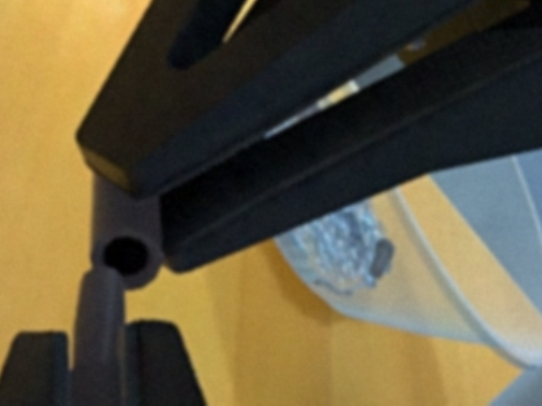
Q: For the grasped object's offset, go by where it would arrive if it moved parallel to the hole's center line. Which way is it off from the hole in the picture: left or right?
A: Left
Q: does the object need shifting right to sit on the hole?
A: yes
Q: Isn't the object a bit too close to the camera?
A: Yes
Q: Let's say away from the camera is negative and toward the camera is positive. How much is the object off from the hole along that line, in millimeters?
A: +8.9 mm
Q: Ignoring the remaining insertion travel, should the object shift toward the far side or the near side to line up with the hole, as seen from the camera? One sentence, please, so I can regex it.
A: It should shift toward the far side.
